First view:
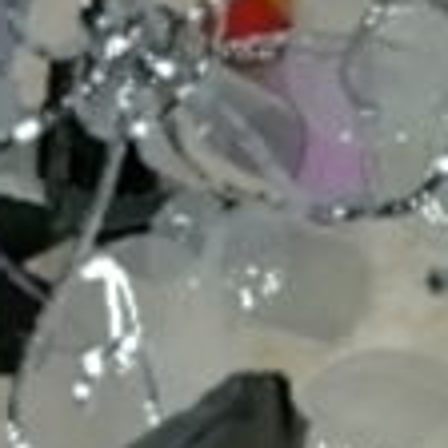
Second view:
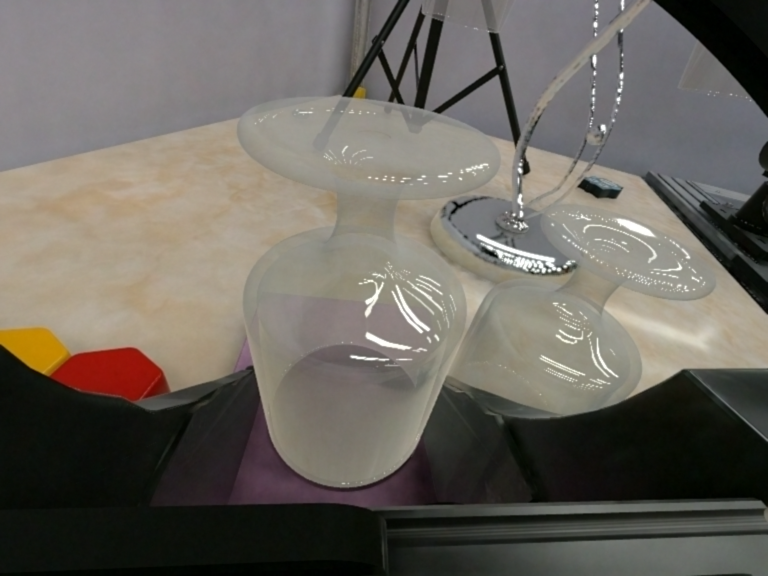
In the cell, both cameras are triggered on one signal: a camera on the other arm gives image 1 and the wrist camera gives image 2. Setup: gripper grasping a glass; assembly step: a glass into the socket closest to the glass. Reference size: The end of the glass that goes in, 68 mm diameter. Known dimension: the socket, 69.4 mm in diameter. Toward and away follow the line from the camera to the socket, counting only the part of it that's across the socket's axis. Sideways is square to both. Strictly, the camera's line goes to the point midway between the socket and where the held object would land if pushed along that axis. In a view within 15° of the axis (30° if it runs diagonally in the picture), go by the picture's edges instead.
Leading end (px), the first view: x=260, y=154
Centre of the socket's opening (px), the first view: x=262, y=155
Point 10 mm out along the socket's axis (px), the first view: x=251, y=149
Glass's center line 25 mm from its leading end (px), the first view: x=231, y=139
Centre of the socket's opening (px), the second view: x=347, y=404
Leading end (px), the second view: x=348, y=402
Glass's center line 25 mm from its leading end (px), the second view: x=351, y=368
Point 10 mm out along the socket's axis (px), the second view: x=349, y=392
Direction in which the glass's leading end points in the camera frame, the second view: [-0.12, 0.76, 0.64]
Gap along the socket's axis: 2.0 mm
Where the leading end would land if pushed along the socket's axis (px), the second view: x=348, y=404
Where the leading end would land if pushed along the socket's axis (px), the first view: x=262, y=155

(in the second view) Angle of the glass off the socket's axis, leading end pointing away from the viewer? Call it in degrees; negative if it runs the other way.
1

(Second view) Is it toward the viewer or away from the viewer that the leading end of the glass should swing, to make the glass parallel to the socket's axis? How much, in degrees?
Toward, 1 deg

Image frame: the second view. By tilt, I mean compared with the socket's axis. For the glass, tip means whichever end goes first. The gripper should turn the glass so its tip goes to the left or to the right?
So the tip goes to the left.

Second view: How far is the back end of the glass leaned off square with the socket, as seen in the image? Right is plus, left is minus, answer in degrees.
-3°
